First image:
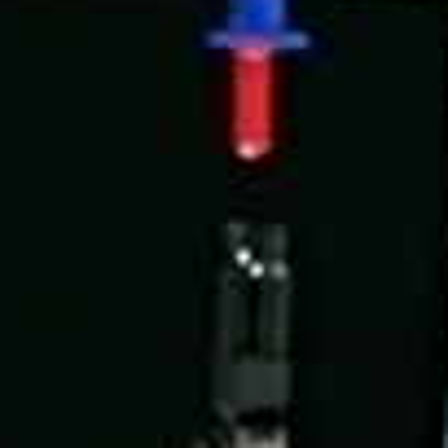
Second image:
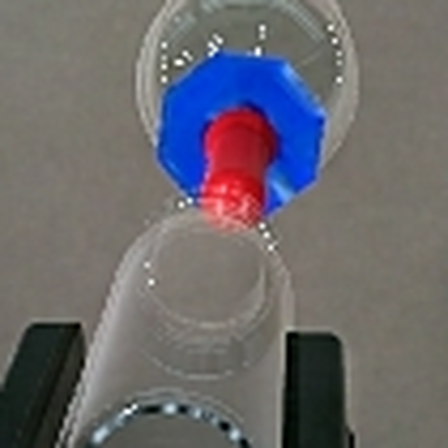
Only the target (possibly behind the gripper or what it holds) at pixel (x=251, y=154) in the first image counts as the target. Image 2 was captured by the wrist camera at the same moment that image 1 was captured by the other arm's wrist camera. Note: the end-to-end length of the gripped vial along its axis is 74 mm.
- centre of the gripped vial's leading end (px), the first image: [256, 224]
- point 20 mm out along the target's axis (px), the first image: [250, 205]
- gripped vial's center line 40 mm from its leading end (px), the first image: [252, 326]
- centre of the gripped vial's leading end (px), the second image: [210, 252]
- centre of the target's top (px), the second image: [232, 209]
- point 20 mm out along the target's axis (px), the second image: [226, 249]
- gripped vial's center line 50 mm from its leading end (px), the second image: [185, 402]
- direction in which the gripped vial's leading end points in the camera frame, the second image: [0.02, -0.20, 0.98]
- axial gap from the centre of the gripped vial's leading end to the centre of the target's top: 27.2 mm
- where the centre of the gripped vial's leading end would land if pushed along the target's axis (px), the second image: [220, 197]
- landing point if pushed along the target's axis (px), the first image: [258, 154]
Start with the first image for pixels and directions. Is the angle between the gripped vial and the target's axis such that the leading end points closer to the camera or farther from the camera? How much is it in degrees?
0°
